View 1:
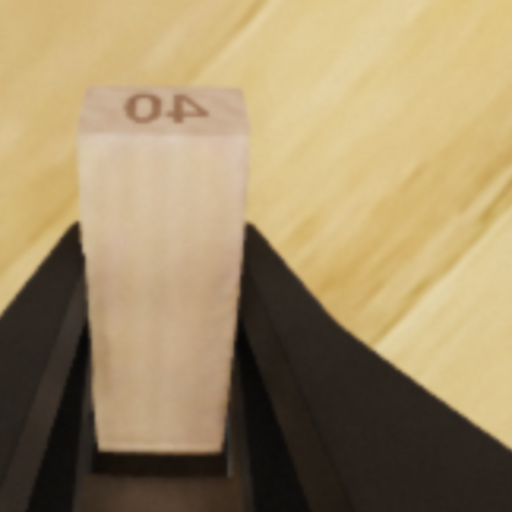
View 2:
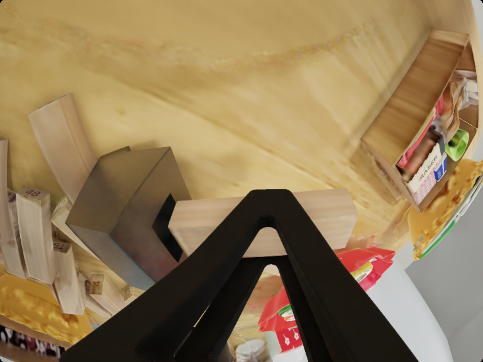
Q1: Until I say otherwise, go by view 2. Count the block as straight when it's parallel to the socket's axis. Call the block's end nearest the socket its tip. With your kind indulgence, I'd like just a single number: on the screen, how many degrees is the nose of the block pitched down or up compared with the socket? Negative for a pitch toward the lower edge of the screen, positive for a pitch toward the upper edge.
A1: -5°

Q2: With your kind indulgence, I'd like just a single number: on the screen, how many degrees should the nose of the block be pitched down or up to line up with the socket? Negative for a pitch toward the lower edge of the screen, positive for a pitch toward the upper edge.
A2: +5°

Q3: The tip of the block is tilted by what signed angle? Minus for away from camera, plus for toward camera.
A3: +4°

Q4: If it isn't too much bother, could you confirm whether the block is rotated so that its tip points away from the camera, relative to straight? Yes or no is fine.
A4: No

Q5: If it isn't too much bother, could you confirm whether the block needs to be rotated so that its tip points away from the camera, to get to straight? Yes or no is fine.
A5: Yes
